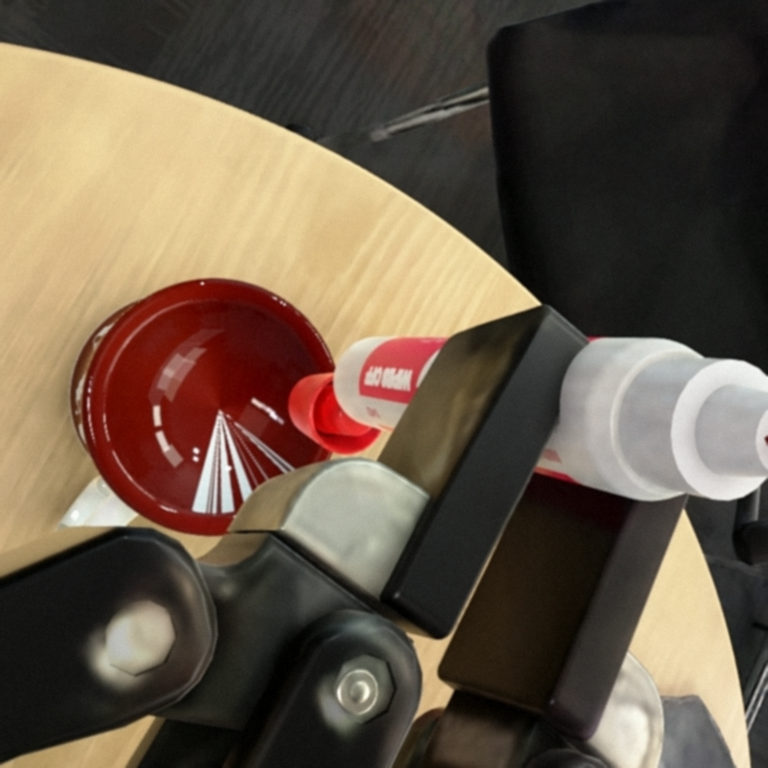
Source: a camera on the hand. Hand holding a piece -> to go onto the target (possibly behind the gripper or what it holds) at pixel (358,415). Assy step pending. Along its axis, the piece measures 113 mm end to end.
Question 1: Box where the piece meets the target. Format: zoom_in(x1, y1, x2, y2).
zoom_in(300, 260, 490, 450)
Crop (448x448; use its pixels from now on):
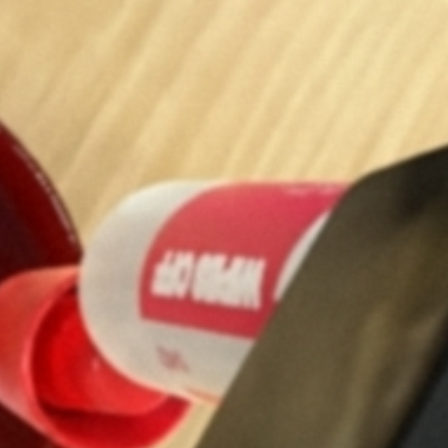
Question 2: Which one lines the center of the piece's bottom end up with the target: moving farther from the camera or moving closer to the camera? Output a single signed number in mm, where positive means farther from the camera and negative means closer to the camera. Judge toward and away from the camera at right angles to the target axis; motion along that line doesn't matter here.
2.5
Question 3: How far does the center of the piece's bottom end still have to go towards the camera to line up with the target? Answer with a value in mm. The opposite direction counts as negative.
-2.5
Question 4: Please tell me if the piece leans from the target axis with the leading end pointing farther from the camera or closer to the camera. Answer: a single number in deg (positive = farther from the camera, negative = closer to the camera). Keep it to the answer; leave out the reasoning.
4
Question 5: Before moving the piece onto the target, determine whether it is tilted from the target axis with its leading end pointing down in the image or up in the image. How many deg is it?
1° up
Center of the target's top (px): [136, 366]
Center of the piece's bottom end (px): [175, 285]
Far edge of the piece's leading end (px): [271, 301]
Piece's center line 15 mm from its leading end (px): [236, 294]
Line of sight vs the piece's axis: 19°
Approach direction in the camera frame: [-0.40, -0.04, 0.91]
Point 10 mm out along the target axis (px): [178, 375]
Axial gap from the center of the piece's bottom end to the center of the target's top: 12.1 mm
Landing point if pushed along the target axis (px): [124, 280]
